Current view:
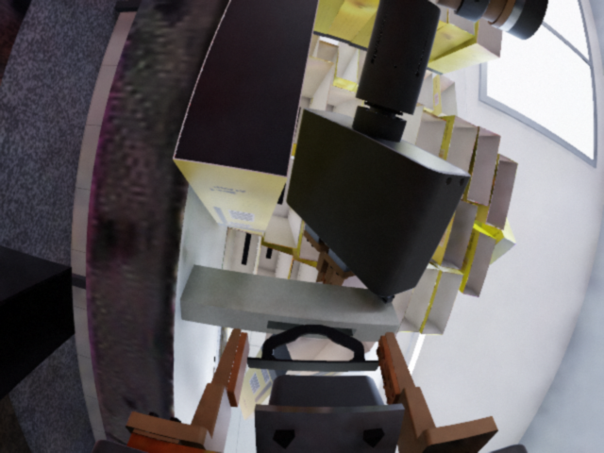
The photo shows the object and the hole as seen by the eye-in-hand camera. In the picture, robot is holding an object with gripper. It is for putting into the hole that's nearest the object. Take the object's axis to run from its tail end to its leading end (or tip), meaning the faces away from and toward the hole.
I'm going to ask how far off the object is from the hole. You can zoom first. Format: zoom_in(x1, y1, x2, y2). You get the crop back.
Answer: zoom_in(210, 210, 410, 410)
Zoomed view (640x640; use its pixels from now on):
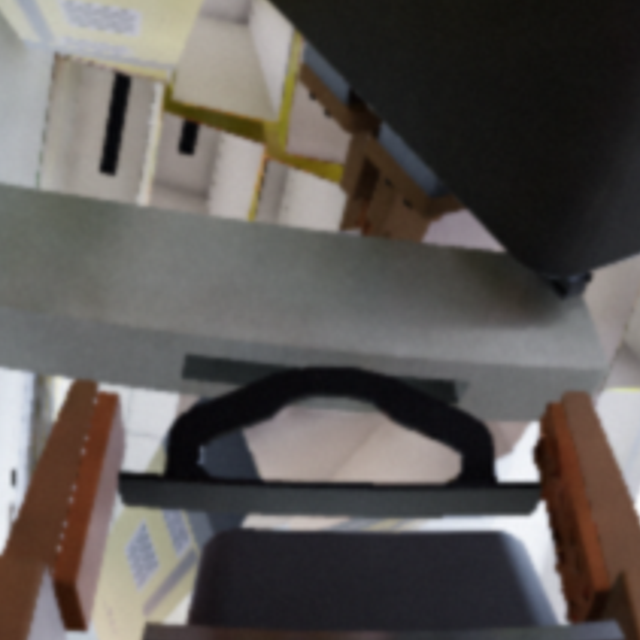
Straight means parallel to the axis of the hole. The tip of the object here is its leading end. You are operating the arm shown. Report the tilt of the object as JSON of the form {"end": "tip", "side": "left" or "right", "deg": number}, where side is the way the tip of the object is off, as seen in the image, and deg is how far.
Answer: {"end": "tip", "side": "right", "deg": 5.2}
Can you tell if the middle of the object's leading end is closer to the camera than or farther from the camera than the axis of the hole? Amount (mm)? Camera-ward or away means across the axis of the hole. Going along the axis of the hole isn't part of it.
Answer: closer, 23.8 mm
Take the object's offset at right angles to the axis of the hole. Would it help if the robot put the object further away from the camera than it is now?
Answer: Yes
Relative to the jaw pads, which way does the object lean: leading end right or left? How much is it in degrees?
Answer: right, 0.4 degrees
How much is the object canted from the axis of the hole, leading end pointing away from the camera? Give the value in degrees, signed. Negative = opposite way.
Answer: -6.6
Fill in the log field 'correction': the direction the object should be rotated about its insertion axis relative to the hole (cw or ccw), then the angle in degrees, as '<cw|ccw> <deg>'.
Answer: cw 11.3
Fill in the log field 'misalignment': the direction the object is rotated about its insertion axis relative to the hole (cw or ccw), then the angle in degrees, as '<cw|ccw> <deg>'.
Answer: ccw 11.3
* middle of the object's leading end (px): (332,369)
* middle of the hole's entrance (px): (328,382)
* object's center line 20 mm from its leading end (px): (331,476)
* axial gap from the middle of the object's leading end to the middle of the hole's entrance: 17.3 mm
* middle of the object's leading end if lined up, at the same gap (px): (335,453)
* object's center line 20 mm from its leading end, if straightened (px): (342,468)
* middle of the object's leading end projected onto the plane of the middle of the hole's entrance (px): (325,295)
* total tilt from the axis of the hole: 8.4 degrees
